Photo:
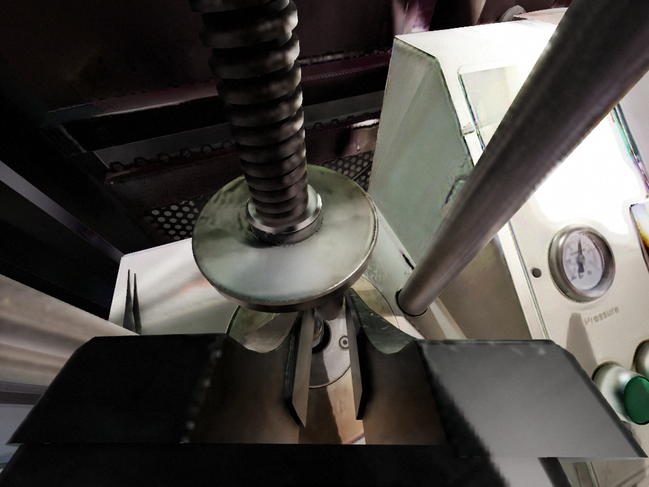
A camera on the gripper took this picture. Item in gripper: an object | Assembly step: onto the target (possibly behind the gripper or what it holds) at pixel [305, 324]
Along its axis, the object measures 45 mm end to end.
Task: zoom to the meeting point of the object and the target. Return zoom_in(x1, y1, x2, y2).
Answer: zoom_in(250, 260, 370, 380)
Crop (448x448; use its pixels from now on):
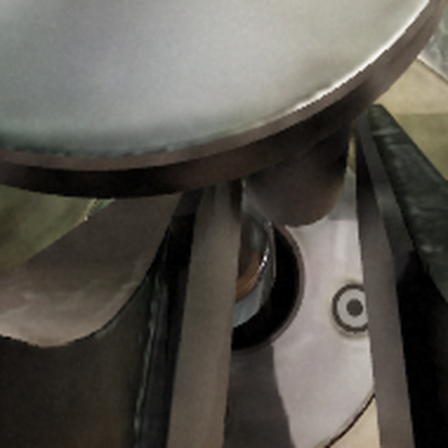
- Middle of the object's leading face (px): [294, 176]
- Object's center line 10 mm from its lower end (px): [293, 159]
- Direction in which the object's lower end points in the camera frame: [0.03, 0.52, 0.85]
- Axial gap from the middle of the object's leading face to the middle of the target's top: 11 mm
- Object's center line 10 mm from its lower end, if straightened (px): [294, 154]
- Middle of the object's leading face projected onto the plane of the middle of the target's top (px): [294, 198]
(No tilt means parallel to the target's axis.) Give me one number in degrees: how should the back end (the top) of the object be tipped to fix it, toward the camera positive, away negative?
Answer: -4.9°
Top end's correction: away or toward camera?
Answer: away
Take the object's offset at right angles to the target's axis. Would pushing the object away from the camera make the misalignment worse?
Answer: Yes
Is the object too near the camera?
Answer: No
